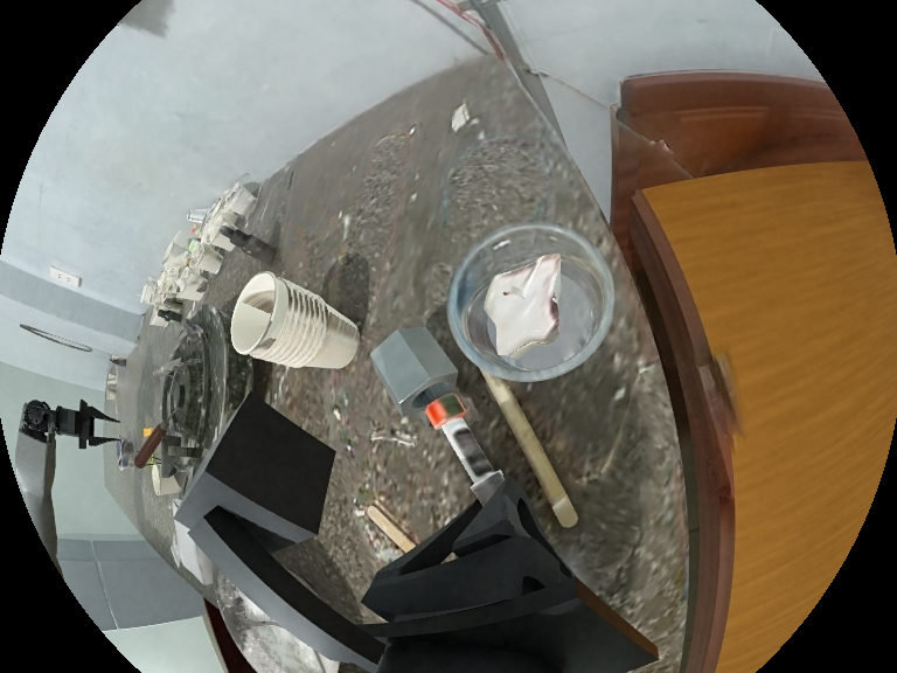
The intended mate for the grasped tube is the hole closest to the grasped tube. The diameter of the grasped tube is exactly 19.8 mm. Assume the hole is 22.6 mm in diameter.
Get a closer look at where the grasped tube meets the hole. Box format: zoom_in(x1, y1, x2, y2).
zoom_in(350, 310, 540, 500)
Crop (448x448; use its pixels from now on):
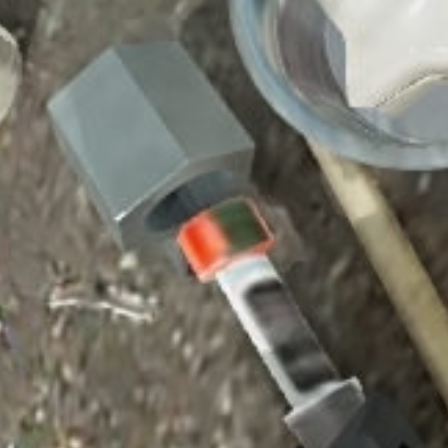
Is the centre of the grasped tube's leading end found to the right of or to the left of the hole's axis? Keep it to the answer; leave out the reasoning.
Right
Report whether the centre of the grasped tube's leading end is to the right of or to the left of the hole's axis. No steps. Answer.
Right
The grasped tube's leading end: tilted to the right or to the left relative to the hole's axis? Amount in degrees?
Right, 4°
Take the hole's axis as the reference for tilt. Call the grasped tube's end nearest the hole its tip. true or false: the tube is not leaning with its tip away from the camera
true
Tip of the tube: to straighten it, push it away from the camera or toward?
Away
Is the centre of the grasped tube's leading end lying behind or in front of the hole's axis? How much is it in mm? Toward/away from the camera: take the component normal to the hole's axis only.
Behind, 12.0 mm
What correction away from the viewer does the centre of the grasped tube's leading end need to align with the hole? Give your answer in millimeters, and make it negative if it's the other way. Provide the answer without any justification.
-12.0
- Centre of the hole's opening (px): [188, 201]
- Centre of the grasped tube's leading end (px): [212, 216]
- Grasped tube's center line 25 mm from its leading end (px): [264, 306]
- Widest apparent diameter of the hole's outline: 101 px
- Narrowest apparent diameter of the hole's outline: 34 px
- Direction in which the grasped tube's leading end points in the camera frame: [-0.49, -0.78, 0.39]
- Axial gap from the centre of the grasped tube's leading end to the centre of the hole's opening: 2.1 mm
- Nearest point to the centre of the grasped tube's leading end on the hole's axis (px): [193, 209]
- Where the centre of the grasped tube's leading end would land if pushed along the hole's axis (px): [207, 209]
